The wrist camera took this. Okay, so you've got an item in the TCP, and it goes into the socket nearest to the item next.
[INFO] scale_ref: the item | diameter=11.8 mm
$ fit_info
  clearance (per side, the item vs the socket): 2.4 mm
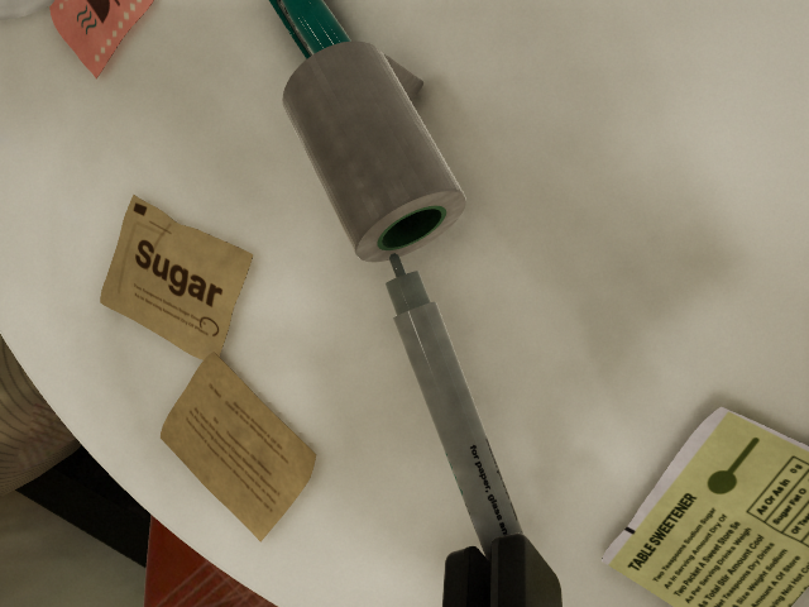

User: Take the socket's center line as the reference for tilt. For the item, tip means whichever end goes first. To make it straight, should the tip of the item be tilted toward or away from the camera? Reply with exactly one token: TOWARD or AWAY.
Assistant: AWAY
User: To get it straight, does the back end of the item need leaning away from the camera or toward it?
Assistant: Toward the camera
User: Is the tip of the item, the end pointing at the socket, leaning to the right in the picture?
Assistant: Yes
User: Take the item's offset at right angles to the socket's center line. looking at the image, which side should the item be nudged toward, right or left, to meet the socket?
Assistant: right
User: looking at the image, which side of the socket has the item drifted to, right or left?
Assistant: left
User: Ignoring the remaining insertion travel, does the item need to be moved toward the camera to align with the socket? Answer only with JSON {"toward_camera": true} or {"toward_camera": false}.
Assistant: {"toward_camera": true}
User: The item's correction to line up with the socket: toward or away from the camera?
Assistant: Toward
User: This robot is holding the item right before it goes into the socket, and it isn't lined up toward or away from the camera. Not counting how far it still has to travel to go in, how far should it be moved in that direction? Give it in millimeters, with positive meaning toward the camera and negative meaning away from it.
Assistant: +2.0 mm
